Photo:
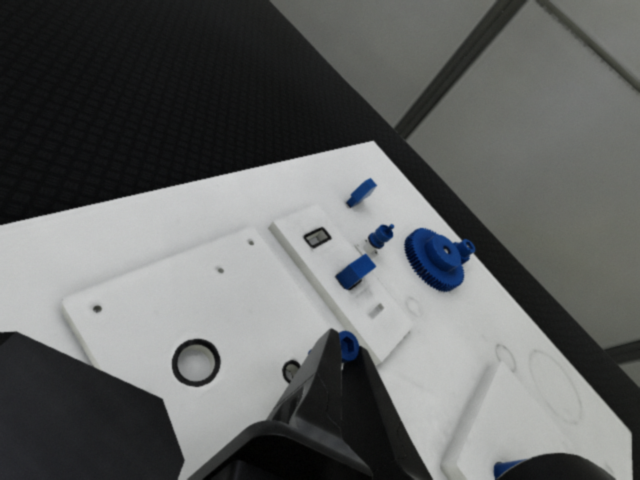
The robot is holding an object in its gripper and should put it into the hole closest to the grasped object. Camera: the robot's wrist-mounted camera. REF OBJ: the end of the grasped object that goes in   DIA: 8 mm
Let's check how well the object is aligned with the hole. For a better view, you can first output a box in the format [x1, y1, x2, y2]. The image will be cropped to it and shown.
[250, 300, 360, 410]
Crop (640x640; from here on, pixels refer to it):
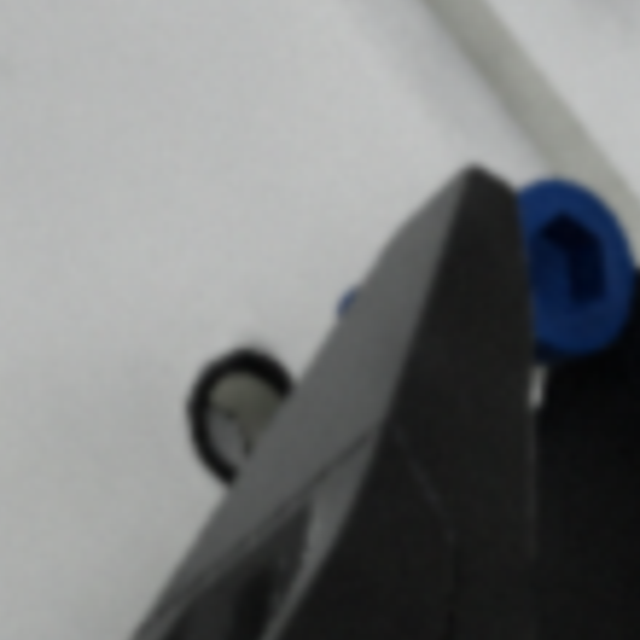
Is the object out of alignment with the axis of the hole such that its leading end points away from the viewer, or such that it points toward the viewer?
Away
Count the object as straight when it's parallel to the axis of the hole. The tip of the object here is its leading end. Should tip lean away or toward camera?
toward
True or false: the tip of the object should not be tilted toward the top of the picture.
True
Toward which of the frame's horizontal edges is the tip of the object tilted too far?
Toward the top edge
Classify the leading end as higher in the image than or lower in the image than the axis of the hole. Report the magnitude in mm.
Higher, 0.3 mm
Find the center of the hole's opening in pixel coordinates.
[250, 421]
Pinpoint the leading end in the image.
[374, 331]
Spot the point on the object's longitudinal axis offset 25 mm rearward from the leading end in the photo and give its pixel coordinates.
[546, 272]
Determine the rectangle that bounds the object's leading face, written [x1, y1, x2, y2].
[332, 281, 415, 382]
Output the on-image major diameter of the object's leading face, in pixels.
102 px
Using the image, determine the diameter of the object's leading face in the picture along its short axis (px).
82 px
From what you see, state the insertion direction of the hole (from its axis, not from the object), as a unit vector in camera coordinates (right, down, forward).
[-0.50, 0.55, 0.67]
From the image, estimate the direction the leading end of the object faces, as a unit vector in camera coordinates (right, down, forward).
[-0.52, 0.42, 0.74]
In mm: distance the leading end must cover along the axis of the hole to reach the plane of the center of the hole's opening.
23.0 mm
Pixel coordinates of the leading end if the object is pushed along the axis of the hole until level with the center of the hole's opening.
[249, 417]
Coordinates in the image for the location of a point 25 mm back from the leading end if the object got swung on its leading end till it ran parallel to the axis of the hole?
[538, 219]
